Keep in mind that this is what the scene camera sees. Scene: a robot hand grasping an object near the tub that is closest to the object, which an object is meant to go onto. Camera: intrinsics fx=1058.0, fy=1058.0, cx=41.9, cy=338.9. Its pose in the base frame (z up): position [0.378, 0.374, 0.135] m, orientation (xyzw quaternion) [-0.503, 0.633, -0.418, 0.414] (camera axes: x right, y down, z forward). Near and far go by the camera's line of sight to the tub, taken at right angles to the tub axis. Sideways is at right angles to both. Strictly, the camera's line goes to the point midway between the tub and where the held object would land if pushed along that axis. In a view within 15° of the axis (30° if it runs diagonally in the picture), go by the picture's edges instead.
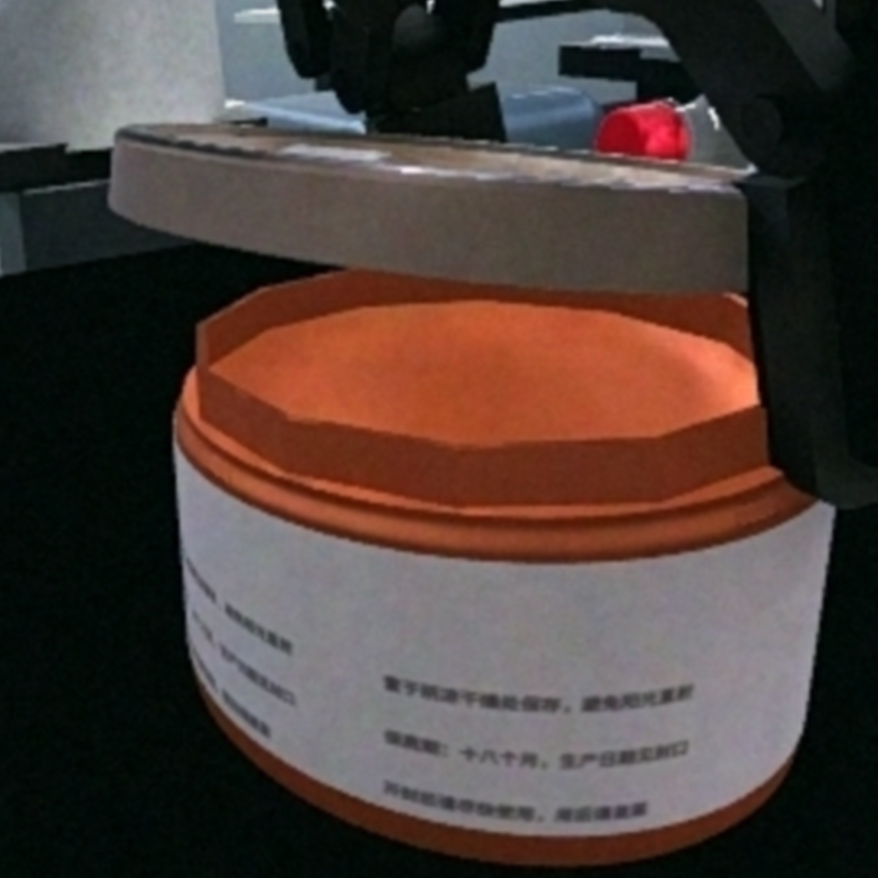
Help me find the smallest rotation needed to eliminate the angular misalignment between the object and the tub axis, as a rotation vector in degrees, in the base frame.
[-10, -2, 0]
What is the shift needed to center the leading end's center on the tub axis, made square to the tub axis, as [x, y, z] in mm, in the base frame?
[-4.5, -5.9, 0.0]
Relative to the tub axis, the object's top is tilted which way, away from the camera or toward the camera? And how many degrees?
away, 7°
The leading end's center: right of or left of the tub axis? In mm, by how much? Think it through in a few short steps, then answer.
Leading end at (418, 227), tub at (472, 332)
Gap along the axis ≈ 14.8 mm
Pushed straight on, it lands at (417, 329)
Its miss has a component of 55.5 px left
Scale that way ≈ 7.61 px/mm
Offset = 55.5 / 7.61 = 7.3 mm
So: left, 7.3 mm
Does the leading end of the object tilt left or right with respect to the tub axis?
left
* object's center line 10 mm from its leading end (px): (429, 154)
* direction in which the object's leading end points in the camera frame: [-0.07, 0.97, 0.25]
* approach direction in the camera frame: [0.10, 0.95, 0.31]
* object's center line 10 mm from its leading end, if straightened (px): (418, 155)
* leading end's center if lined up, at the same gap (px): (475, 228)
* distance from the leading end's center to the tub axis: 7.4 mm
